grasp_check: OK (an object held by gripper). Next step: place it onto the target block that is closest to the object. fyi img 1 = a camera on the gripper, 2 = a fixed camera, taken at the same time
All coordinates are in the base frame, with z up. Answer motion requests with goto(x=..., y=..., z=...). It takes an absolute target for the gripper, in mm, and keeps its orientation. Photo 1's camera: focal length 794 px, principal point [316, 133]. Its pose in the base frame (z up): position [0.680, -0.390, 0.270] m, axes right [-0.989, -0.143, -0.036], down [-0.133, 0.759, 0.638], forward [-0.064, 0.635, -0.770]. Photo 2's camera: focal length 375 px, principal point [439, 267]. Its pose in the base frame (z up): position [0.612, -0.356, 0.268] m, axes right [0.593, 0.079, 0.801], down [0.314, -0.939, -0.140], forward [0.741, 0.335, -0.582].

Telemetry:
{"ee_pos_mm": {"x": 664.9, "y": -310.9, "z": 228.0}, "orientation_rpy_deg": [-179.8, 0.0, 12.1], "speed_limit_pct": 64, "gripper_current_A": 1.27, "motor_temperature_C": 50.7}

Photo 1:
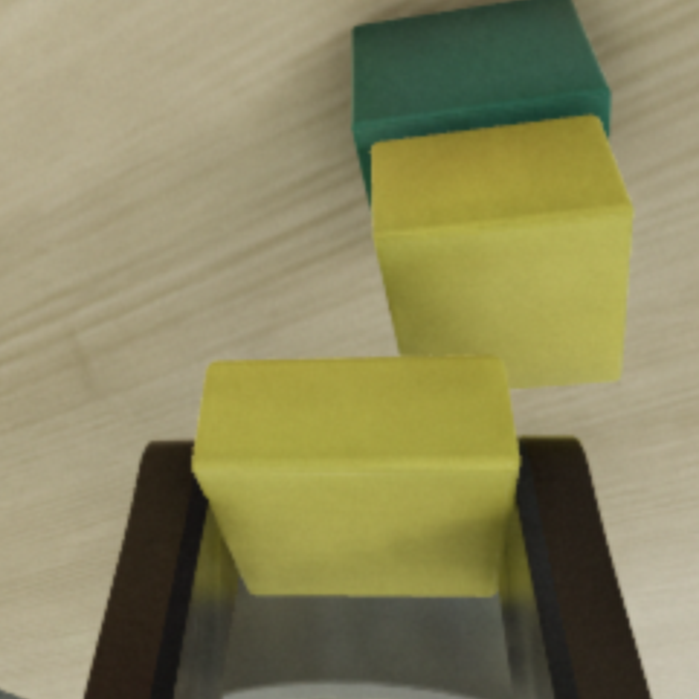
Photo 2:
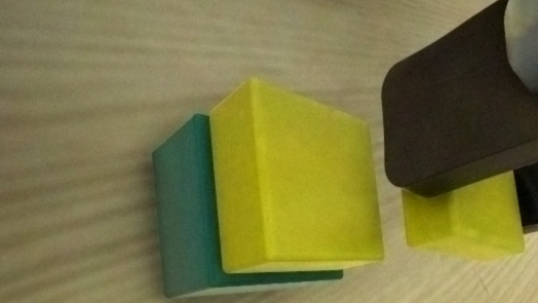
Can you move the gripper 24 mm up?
goto(x=664.9, y=-310.9, z=252.0)

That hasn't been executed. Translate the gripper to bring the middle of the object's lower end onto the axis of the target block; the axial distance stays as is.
goto(x=647.8, y=-315.1, z=228.0)
